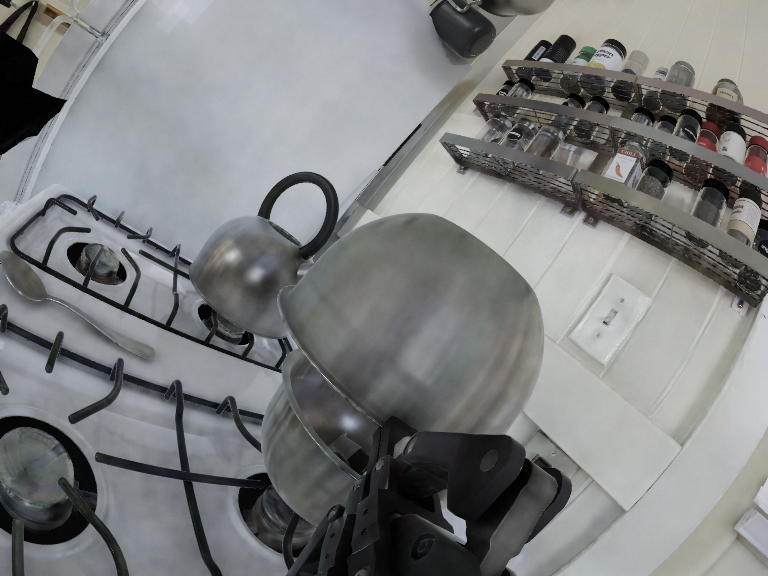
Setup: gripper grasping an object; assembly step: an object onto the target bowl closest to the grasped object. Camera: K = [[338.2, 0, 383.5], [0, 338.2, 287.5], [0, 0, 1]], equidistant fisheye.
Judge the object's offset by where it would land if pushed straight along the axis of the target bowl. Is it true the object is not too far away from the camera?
No
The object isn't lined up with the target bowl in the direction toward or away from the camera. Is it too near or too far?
Too far
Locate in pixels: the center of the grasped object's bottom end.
x=392, y=369
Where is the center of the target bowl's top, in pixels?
x=379, y=420
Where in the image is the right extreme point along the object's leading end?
x=492, y=450
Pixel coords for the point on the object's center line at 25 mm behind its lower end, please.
x=411, y=346
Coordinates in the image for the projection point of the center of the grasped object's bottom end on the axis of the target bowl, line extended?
x=408, y=388
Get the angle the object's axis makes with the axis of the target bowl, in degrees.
0
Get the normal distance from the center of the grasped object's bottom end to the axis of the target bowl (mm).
22.5
